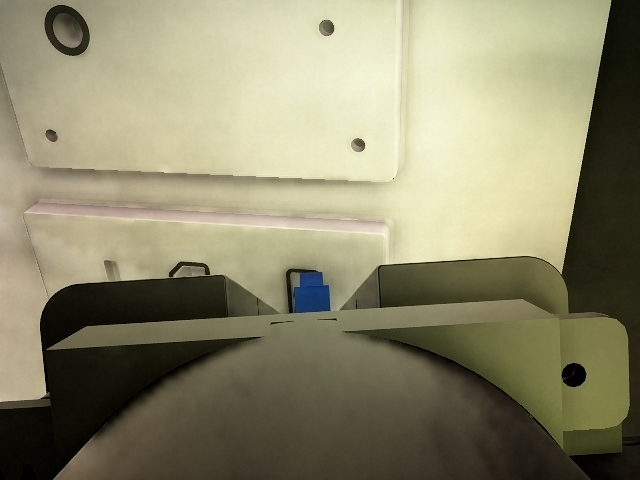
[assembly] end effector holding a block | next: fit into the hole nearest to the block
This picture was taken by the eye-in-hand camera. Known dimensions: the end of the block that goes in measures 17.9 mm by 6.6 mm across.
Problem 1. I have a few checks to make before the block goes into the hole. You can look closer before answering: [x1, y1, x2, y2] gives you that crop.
[240, 200, 390, 350]
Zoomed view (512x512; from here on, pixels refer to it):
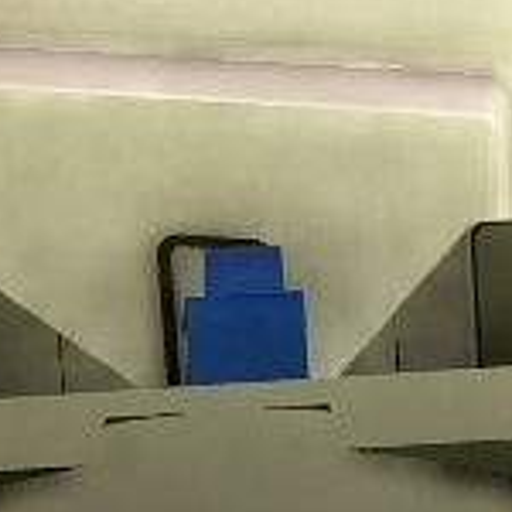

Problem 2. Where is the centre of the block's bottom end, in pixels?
[247, 334]

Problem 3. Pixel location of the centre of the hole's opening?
[223, 345]

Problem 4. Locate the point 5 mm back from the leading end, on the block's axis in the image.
[249, 367]

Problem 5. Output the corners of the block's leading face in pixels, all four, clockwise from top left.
[203, 249], [281, 244], [290, 416], [216, 421]

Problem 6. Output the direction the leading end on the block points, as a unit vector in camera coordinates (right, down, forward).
[-0.04, -0.47, 0.88]

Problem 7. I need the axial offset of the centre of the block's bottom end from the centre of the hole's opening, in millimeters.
5 mm

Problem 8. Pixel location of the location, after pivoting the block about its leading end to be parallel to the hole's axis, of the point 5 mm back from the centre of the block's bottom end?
[235, 368]

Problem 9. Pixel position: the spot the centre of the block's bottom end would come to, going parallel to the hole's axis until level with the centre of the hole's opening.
[259, 305]

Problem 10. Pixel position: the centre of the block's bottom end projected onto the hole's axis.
[211, 376]

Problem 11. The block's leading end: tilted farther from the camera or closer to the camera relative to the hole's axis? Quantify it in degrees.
farther, 5°

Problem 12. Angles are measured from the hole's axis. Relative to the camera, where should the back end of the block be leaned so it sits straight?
Away from the camera

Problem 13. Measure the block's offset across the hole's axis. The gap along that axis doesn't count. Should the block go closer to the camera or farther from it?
Farther

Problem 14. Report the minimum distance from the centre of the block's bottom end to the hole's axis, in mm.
6 mm
